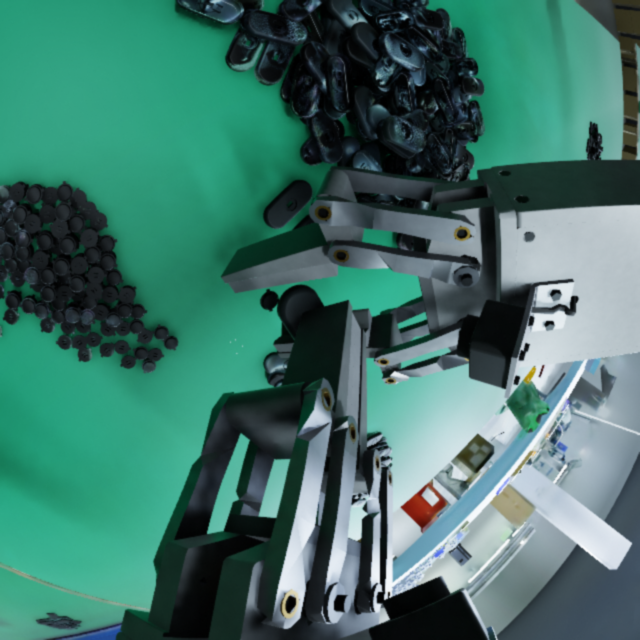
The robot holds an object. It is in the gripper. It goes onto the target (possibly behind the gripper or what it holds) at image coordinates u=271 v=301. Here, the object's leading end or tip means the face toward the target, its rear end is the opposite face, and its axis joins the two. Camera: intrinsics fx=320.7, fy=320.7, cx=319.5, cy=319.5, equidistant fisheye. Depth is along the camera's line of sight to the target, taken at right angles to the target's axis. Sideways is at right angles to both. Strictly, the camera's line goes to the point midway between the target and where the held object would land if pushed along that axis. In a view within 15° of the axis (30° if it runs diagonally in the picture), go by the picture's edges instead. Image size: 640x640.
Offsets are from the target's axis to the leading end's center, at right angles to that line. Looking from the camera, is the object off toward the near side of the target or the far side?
Far side

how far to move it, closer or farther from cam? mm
closer, 1.5 mm

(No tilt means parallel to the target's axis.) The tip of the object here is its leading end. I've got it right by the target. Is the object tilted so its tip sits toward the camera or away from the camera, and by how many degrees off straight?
Tip away from the camera, 5.0°

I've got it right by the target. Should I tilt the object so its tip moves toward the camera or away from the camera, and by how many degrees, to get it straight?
Tip toward the camera, 5.0°

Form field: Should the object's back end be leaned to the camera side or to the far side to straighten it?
The back end should be leaned 5.0° to the far side.

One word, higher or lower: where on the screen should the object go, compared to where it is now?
lower

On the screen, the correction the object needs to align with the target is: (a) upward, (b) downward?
(b) downward
